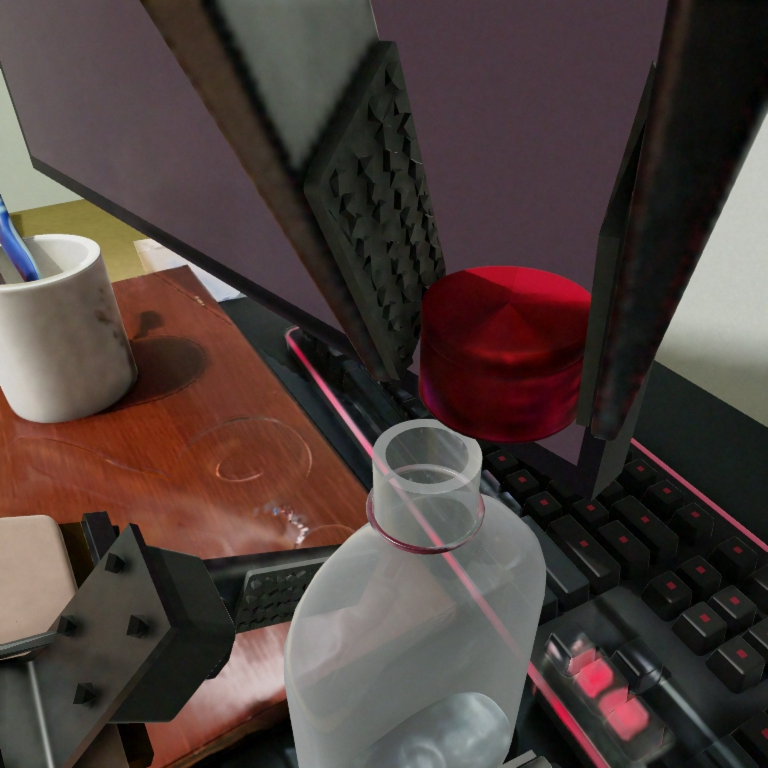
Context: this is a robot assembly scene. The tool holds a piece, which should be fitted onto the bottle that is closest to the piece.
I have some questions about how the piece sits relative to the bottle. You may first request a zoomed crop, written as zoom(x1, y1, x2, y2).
zoom(308, 150, 768, 610)
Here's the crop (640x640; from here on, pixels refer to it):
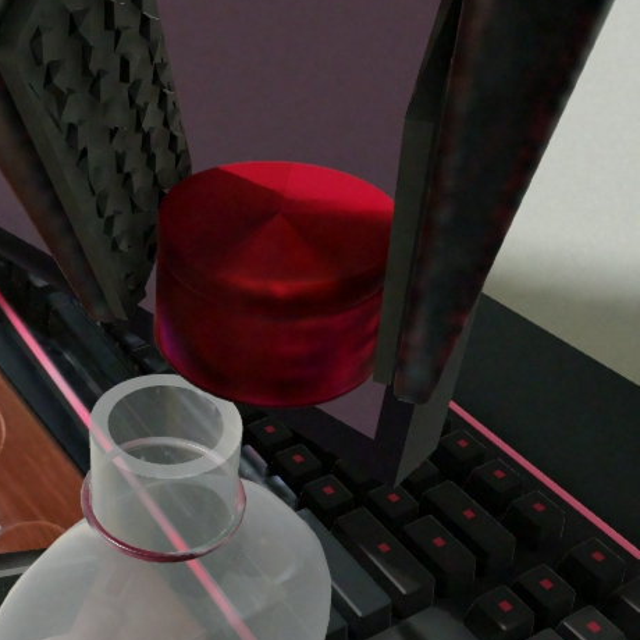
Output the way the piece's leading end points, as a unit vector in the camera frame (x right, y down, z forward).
[0.02, 0.80, 0.60]
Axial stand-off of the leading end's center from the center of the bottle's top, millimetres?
28.9 mm
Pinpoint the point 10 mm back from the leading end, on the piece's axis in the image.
x=274, y=267
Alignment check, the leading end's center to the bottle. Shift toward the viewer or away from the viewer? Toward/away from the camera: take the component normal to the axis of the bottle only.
Away
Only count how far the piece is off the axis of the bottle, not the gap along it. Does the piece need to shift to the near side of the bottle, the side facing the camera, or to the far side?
far
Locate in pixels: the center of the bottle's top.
x=165, y=422
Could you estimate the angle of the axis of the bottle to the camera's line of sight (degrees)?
47
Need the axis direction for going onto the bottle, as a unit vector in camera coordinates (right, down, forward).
[0.02, 0.80, 0.59]
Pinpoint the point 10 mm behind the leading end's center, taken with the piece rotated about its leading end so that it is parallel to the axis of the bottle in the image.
x=274, y=267
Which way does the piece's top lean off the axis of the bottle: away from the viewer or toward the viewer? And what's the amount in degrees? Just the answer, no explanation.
0°
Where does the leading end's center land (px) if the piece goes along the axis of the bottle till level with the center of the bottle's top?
x=249, y=484
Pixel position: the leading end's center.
x=267, y=331
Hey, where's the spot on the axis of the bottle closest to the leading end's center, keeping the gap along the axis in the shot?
x=170, y=275
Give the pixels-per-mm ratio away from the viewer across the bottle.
4.2
